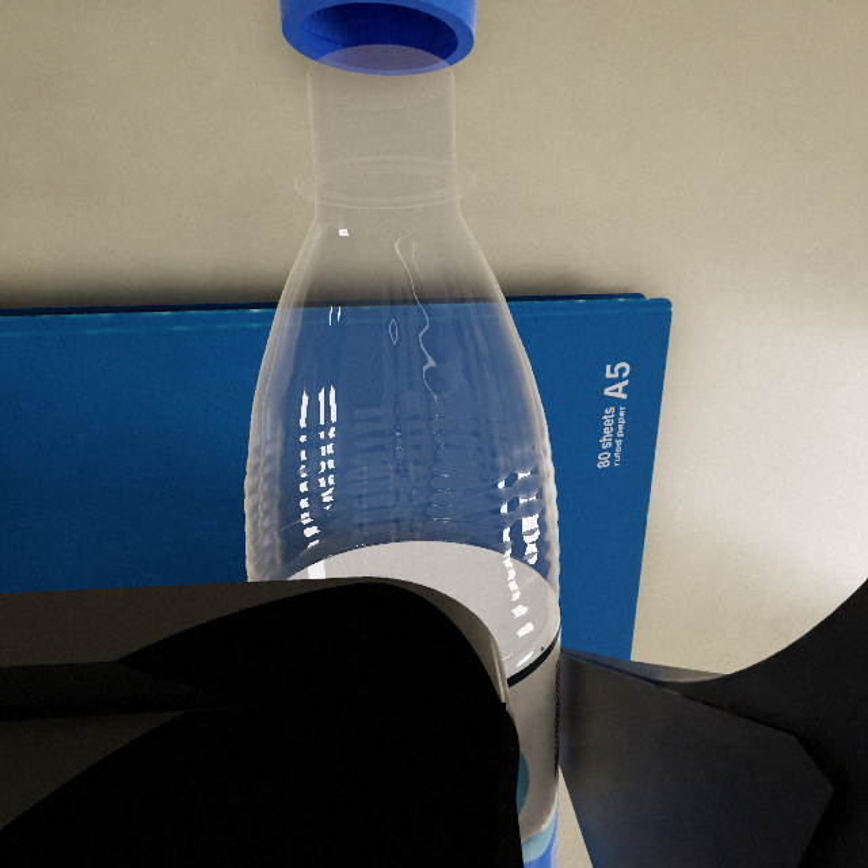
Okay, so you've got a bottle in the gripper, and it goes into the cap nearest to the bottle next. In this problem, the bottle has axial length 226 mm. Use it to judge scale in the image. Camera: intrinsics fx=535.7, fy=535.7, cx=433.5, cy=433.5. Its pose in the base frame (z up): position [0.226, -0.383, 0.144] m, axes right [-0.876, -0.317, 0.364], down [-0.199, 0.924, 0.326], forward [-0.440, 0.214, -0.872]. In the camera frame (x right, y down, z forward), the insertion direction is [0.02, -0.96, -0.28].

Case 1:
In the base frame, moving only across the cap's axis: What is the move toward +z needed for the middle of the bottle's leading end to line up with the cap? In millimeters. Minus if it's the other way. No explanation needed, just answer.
2
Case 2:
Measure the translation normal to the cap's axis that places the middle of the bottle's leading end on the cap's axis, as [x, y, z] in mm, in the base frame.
[0.8, 0.1, 2.0]
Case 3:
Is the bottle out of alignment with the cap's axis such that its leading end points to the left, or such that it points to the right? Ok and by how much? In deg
3.1° left
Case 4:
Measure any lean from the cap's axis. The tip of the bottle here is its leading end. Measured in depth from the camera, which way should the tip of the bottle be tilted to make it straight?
Toward the camera
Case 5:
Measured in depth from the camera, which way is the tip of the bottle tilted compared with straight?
Away from the camera
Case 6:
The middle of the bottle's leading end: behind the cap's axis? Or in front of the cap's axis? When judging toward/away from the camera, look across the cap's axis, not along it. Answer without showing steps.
behind
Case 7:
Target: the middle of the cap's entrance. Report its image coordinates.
(379, 41)
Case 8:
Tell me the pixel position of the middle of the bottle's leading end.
(381, 81)
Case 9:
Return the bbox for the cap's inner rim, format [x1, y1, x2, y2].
[299, 2, 457, 70]
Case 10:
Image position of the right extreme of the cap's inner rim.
(457, 46)
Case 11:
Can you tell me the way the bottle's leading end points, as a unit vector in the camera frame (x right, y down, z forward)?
[-0.04, -0.98, -0.21]
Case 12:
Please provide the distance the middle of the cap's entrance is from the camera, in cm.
11.1 cm
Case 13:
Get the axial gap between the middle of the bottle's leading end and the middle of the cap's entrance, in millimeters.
5
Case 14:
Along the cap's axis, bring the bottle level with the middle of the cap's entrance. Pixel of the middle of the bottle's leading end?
(381, 46)
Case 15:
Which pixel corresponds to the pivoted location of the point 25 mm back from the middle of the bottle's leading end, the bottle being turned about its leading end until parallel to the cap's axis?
(382, 235)
